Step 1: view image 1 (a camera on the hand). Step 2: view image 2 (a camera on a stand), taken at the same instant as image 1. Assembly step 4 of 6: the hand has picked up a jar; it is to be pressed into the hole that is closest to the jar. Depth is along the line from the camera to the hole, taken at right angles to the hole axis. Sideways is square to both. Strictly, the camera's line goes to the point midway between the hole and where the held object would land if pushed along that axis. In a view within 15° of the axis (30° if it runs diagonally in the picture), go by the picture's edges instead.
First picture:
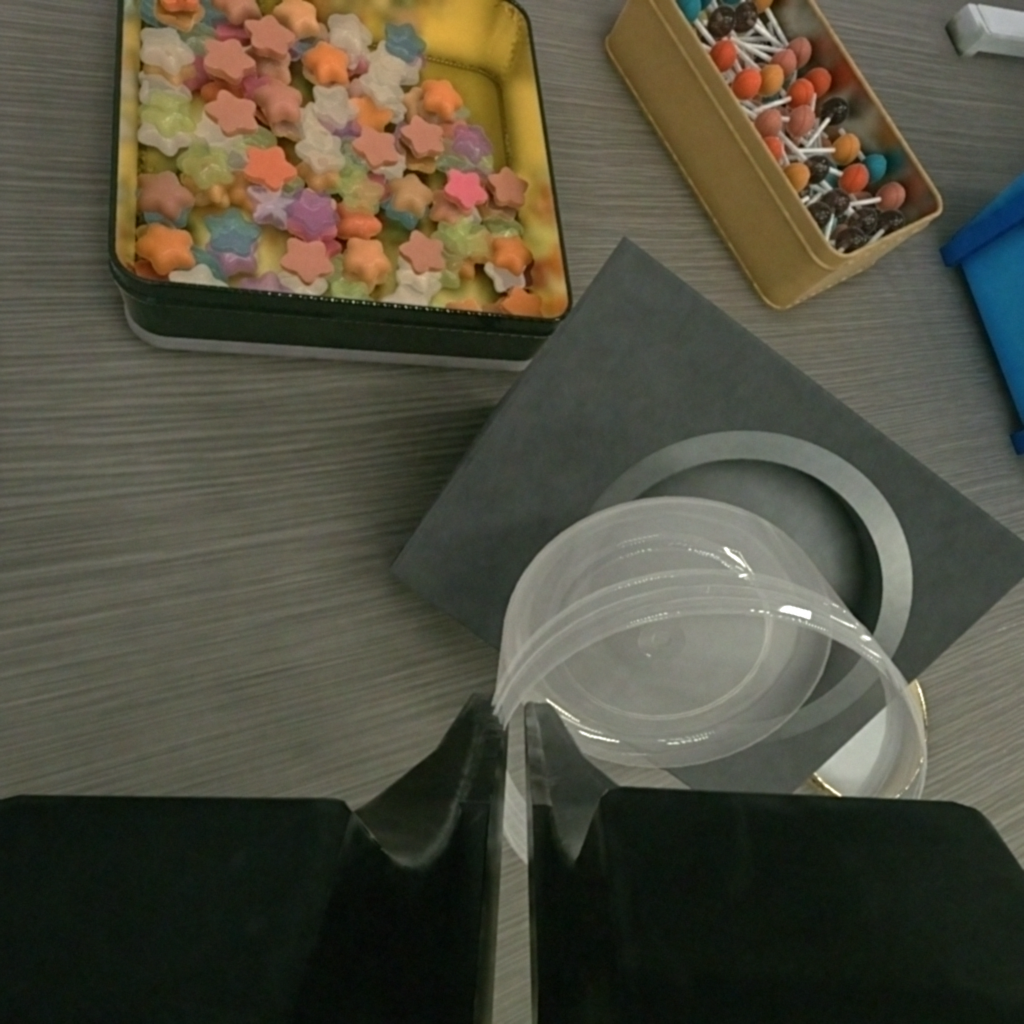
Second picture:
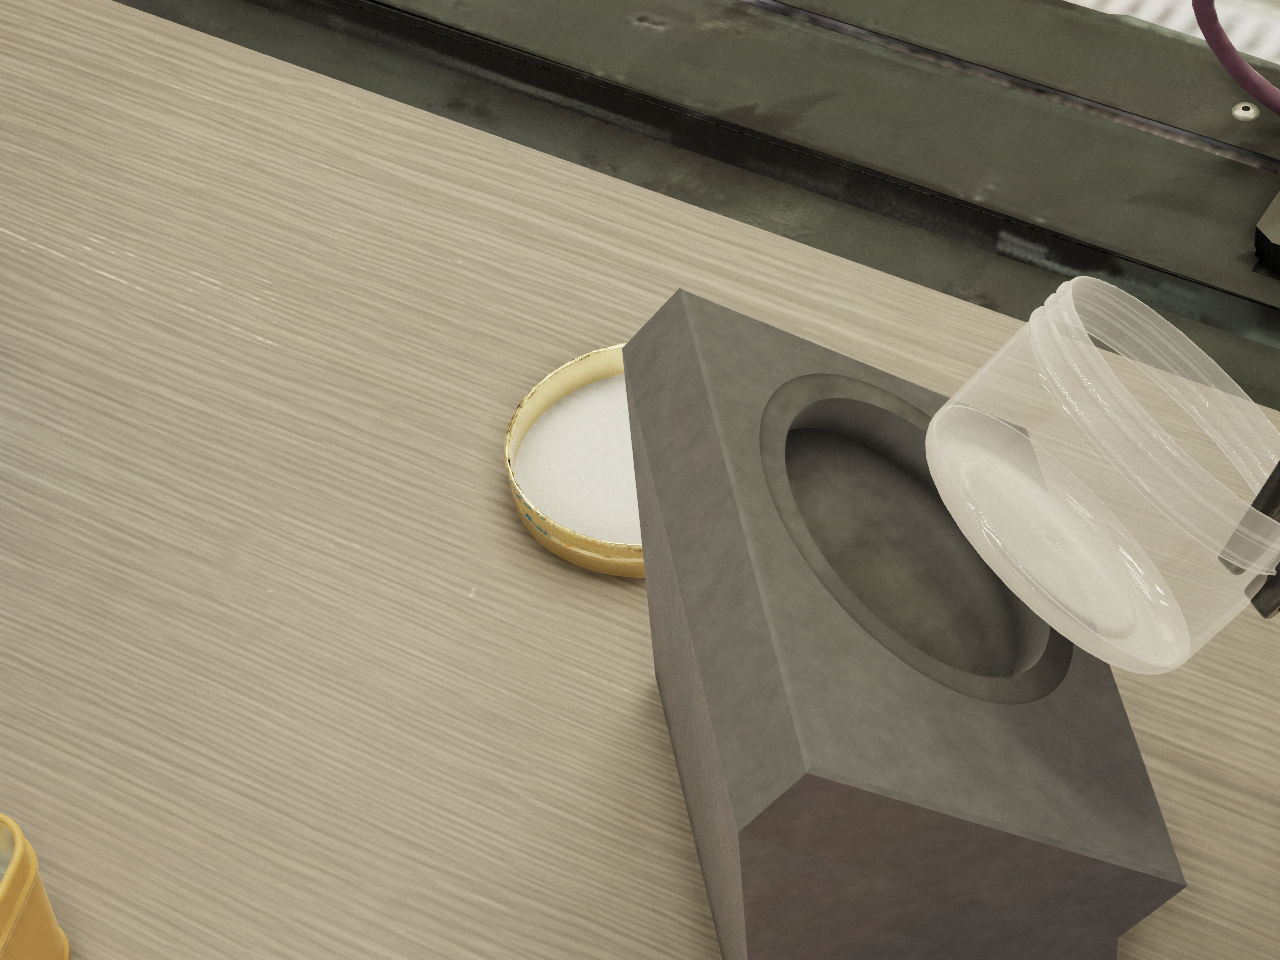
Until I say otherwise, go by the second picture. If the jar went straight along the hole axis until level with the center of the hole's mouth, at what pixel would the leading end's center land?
(980, 606)

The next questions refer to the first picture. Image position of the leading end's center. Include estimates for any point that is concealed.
(659, 630)

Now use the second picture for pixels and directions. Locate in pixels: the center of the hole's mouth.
(920, 534)

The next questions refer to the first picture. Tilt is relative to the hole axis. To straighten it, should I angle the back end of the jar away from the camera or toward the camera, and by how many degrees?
Toward the camera, 11 degrees

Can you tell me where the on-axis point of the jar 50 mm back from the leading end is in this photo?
(698, 781)

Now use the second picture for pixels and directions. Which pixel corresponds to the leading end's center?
(1041, 553)

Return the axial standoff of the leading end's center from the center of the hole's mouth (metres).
0.0219 m

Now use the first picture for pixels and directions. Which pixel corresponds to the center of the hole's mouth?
(731, 598)

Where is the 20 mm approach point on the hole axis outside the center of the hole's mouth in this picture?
(747, 627)

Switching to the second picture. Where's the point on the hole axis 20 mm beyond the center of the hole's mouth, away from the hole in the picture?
(974, 484)

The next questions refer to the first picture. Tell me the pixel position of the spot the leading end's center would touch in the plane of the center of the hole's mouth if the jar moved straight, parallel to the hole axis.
(652, 598)

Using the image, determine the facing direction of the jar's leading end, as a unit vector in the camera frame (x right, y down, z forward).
[0.06, -0.42, 0.91]
